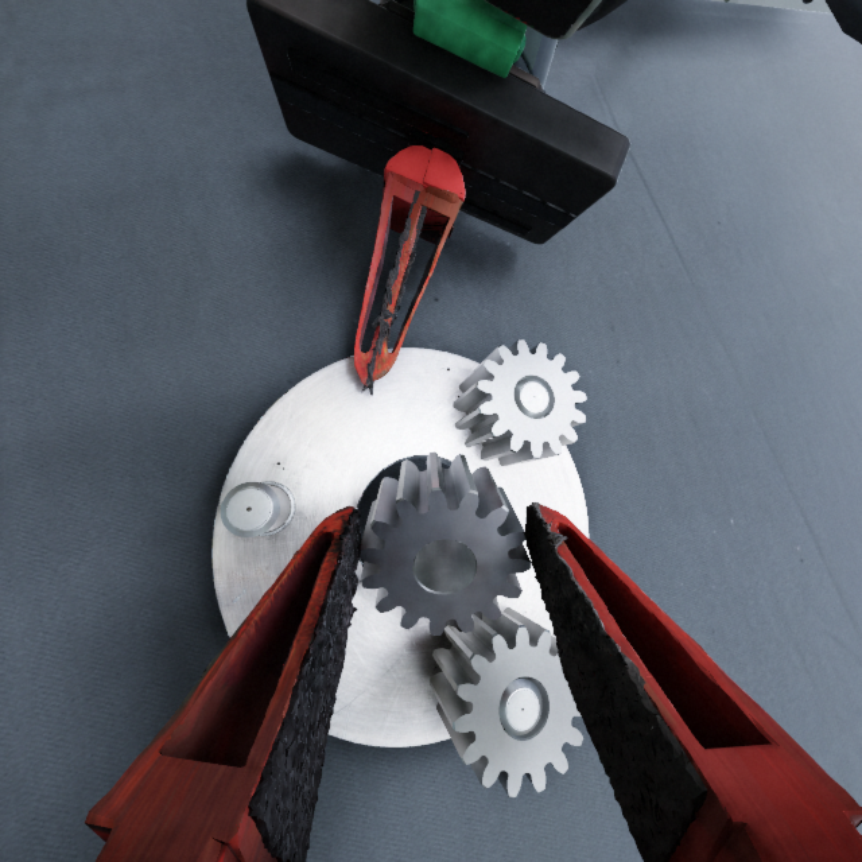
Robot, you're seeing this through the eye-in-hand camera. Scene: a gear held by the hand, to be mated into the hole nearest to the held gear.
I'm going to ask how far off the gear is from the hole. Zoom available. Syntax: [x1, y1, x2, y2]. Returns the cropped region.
[300, 440, 580, 720]
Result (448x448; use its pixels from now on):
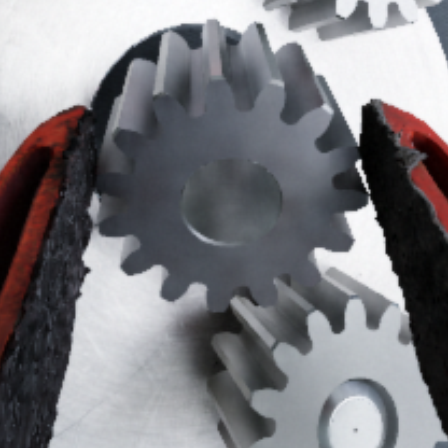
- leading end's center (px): (223, 119)
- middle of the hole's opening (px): (201, 135)
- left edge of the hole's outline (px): (86, 137)
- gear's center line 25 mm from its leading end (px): (231, 202)
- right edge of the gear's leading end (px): (329, 129)
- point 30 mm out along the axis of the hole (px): (242, 145)
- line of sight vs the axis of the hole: 14°
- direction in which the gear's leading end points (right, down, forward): [-0.03, -0.28, 0.96]
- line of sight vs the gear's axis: 30°
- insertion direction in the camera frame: [-0.25, 0.20, 0.95]
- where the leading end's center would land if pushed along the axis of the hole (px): (199, 117)
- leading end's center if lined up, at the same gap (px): (225, 141)
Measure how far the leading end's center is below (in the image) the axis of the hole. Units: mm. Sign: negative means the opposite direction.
-4.1
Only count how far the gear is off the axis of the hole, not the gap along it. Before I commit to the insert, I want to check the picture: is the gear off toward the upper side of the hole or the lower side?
It's off toward the upper side in the picture.
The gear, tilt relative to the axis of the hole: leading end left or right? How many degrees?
right, 12°
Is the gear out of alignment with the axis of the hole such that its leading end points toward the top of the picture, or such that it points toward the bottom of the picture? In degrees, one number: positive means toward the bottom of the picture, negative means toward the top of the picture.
-28
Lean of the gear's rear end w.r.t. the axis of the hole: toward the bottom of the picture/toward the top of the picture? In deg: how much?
down, 28°
